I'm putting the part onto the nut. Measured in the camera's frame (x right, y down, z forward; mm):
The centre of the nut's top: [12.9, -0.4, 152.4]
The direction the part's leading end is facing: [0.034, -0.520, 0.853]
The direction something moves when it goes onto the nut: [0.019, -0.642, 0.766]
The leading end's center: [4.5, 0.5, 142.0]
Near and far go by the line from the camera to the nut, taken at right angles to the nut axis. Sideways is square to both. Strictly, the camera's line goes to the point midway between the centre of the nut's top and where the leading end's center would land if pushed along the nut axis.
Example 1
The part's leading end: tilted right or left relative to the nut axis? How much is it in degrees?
0 deg
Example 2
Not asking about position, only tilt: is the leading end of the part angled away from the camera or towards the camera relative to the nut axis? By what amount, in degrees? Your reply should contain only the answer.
9 deg away
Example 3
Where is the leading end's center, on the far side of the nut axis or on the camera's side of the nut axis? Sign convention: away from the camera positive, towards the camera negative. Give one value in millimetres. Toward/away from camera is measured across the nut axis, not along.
-7
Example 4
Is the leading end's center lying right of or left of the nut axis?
Left
